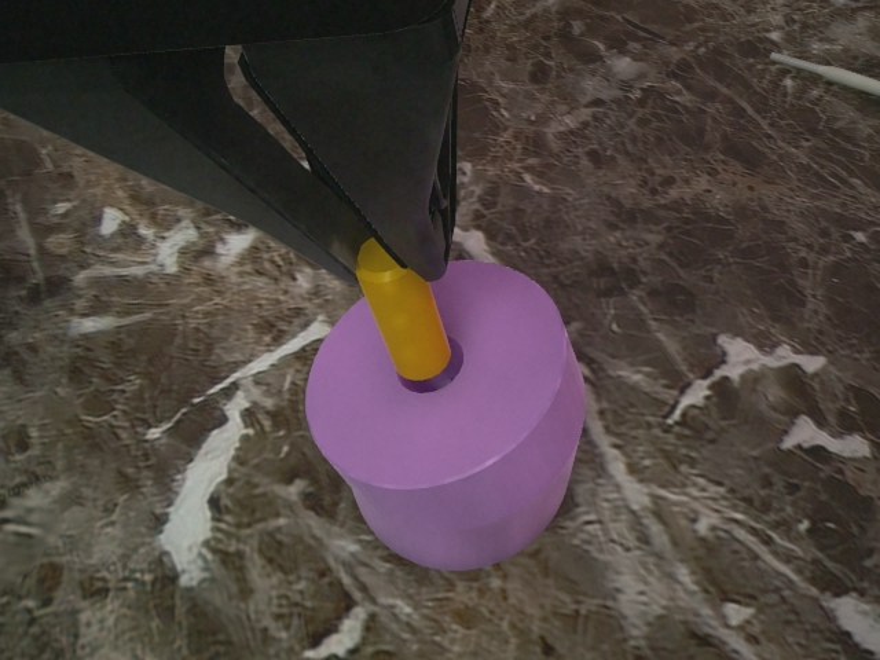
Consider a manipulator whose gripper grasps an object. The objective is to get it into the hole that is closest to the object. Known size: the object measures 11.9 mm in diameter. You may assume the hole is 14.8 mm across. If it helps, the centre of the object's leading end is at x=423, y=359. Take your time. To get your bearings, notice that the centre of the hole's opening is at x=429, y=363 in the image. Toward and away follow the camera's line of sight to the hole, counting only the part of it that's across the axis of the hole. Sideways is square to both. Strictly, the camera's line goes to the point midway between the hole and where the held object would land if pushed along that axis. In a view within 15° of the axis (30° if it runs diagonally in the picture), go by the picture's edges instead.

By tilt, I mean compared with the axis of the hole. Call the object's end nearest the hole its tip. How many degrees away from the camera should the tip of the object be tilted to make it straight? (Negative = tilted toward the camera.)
-3°

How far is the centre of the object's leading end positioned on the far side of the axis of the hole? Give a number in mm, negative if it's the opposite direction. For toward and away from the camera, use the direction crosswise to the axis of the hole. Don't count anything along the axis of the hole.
-1.7

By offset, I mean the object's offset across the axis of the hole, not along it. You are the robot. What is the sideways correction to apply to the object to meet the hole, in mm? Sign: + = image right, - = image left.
+0.8 mm

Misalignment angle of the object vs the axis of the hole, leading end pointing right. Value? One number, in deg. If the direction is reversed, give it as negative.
-6

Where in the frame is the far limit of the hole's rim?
x=416, y=340

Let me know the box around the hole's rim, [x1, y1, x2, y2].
[396, 334, 463, 393]

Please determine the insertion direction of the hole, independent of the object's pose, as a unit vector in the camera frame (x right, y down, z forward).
[0.32, 0.60, 0.73]

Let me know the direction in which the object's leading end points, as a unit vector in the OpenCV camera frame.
[0.20, 0.61, 0.76]

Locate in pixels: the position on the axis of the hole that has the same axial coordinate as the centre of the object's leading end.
x=423, y=352

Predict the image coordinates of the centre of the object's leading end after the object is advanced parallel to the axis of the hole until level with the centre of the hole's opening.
x=429, y=370

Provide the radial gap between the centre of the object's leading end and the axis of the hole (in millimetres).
1.9 mm
